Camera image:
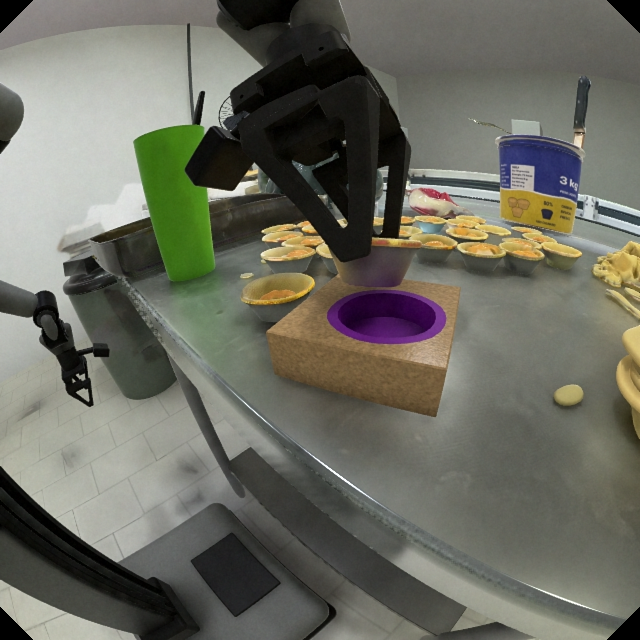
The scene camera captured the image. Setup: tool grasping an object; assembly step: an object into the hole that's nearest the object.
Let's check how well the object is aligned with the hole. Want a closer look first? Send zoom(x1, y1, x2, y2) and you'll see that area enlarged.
zoom(260, 210, 470, 420)
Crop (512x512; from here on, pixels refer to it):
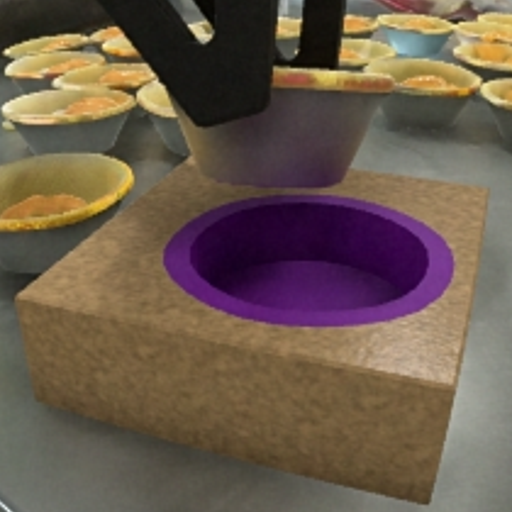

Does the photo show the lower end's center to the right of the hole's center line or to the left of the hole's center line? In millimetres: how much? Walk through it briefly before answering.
Lower end at (271, 180), hole at (309, 250)
Gap along the axis ≈ 9.1 mm
Pushed straight in, it lands at (271, 217)
Its miss has a component of 38.8 px to the left
Scale that way ≈ 4.63 px/mm
Offset = 38.8 / 4.63 = 8.4 mm
So: Left, 8.4 mm

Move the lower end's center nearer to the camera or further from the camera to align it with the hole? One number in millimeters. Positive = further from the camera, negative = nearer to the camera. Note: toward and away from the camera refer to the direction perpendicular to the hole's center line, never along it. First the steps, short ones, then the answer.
Lower end at (271, 180), hole at (309, 250)
Gap along the axis ≈ 9.1 mm
Pushed straight in, it lands at (271, 217)
Its miss has a component of 31.9 px further from the camera
Scale that way ≈ 2.03 px/mm
Offset = 31.9 / 2.03 = 15.7 mm
So: -15.7

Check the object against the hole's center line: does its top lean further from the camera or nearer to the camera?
Further

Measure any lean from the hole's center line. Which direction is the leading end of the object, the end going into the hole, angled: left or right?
left

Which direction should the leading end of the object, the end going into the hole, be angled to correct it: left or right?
right
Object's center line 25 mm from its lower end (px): (275, 66)
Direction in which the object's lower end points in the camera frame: [-0.02, 0.97, 0.24]
